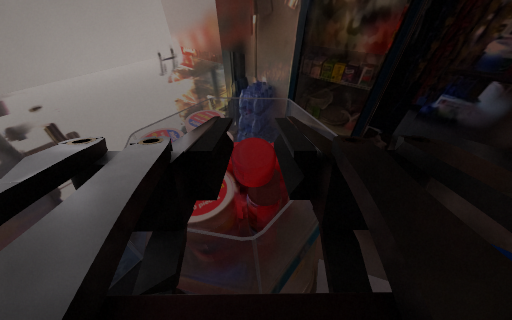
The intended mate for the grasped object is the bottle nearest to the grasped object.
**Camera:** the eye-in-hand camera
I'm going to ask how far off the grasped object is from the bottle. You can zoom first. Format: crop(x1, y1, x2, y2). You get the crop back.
crop(210, 100, 310, 200)
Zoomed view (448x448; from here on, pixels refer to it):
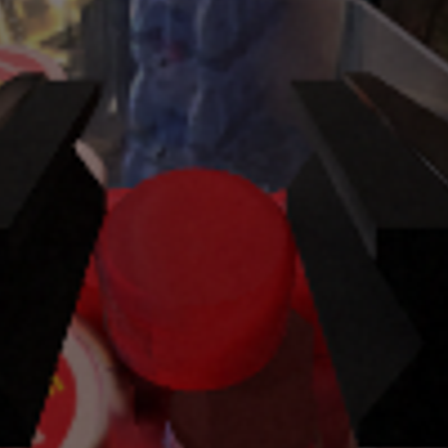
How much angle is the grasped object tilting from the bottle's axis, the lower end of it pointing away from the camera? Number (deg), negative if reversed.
9
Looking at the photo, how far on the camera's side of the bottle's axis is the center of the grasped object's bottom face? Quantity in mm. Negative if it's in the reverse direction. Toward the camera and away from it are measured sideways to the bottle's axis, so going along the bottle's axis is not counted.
-1.3
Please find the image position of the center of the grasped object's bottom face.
(196, 311)
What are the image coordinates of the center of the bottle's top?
(245, 342)
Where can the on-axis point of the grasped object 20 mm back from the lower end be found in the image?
(196, 229)
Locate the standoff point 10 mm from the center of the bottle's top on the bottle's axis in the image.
(246, 298)
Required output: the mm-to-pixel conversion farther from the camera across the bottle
4.6
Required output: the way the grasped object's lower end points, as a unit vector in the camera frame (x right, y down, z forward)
[-0.01, 0.61, 0.79]
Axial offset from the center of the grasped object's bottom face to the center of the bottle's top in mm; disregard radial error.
5.7 mm
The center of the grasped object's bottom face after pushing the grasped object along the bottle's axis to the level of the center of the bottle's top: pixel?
(197, 335)
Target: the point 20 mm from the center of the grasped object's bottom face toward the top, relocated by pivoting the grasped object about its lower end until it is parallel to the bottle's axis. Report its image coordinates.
(193, 213)
